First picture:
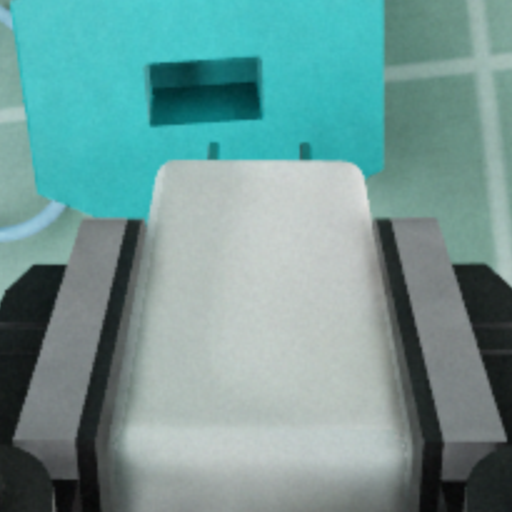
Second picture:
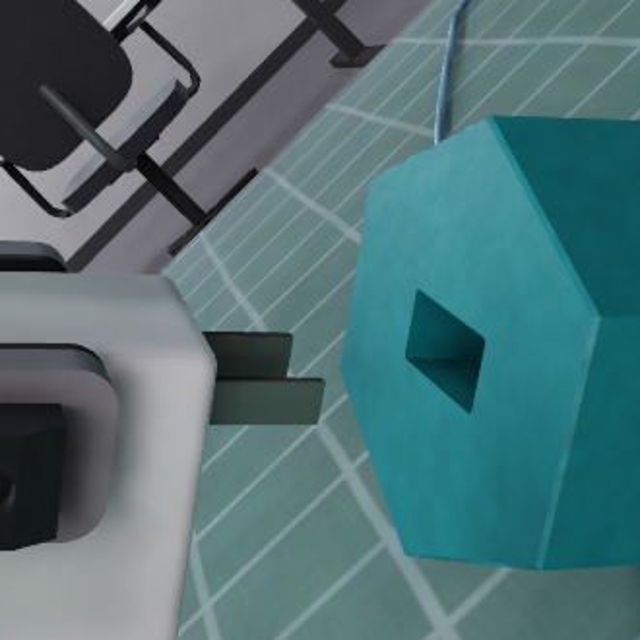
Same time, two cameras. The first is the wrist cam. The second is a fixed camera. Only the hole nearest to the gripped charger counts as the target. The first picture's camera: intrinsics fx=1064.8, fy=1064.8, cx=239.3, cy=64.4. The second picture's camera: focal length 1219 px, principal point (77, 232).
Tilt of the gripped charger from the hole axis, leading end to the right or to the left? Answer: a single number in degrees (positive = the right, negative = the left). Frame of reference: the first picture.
4
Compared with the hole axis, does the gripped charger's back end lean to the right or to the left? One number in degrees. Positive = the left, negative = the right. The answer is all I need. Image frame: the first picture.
4
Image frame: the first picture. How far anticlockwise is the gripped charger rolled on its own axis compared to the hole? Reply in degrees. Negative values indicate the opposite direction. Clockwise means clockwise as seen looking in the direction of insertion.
-3
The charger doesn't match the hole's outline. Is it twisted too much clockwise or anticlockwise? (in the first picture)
clockwise
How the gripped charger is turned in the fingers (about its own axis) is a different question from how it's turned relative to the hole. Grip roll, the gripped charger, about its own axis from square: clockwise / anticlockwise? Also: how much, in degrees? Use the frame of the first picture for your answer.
clockwise, 1°
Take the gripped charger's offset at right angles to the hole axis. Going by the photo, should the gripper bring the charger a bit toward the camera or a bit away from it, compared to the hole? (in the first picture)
A bit toward the camera, 1 mm.
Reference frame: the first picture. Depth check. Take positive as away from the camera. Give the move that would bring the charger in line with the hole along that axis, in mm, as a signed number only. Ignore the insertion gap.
-1
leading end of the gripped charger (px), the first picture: (259, 161)
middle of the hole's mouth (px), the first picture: (204, 91)
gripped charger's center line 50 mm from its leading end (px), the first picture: (259, 404)
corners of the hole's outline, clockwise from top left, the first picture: (142, 63), (261, 55), (264, 118), (148, 127)
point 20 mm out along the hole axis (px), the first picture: (207, 148)
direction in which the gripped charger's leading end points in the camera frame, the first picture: [0.02, -0.39, 0.92]
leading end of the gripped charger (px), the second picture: (304, 377)
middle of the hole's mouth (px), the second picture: (442, 349)
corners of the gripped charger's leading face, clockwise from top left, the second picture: (291, 331), (327, 381), (319, 426), (284, 373)
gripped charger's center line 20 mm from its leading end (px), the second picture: (155, 376)
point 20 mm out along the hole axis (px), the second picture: (310, 351)
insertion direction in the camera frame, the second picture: [0.97, 0.01, 0.24]
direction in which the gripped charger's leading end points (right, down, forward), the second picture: [0.98, 0.03, 0.17]
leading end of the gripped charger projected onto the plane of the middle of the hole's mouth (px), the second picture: (468, 373)
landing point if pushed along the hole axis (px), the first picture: (249, 91)
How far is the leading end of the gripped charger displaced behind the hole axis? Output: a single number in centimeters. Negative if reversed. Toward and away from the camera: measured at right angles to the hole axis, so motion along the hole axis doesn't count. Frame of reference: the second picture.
-0.6
